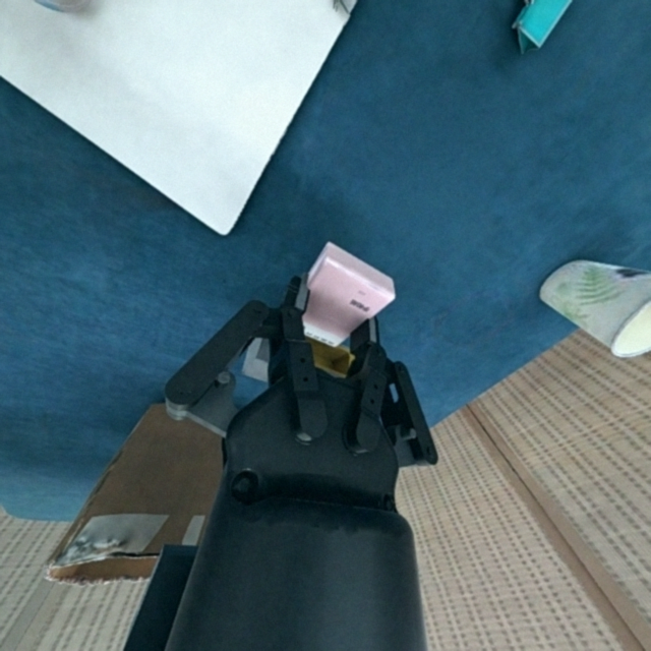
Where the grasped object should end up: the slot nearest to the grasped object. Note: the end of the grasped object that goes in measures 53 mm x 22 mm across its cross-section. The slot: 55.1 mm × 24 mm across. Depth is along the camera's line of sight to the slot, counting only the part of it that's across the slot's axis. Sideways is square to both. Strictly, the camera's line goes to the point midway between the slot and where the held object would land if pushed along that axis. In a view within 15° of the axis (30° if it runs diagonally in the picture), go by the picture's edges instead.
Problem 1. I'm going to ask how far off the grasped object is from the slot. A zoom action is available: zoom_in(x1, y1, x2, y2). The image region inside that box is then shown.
zoom_in(250, 230, 430, 410)
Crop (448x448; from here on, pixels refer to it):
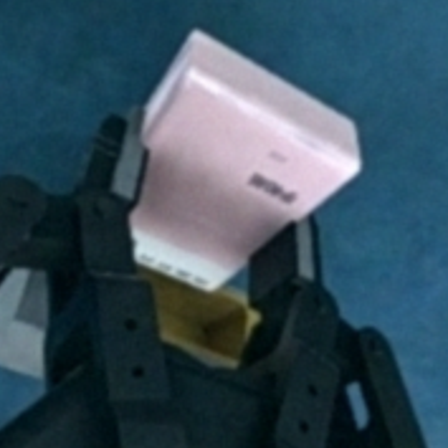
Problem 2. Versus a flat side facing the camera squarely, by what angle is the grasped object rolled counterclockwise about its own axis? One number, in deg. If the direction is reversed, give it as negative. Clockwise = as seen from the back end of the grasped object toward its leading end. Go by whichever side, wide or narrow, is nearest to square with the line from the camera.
23
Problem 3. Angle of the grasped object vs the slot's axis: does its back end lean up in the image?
yes
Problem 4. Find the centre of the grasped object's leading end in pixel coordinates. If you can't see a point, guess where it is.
(151, 245)
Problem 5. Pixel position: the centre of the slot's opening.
(185, 308)
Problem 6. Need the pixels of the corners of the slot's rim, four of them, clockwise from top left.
(123, 250), (247, 305), (244, 364), (110, 311)
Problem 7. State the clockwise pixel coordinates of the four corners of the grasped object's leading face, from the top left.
(91, 196), (214, 250), (211, 295), (78, 240)
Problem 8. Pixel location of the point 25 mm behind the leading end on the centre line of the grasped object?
(186, 205)
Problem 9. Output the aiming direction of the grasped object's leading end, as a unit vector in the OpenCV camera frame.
[-0.49, 0.52, 0.70]
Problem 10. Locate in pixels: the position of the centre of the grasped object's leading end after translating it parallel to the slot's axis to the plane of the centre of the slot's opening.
(146, 250)
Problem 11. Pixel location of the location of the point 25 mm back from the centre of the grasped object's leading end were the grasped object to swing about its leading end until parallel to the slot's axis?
(191, 212)
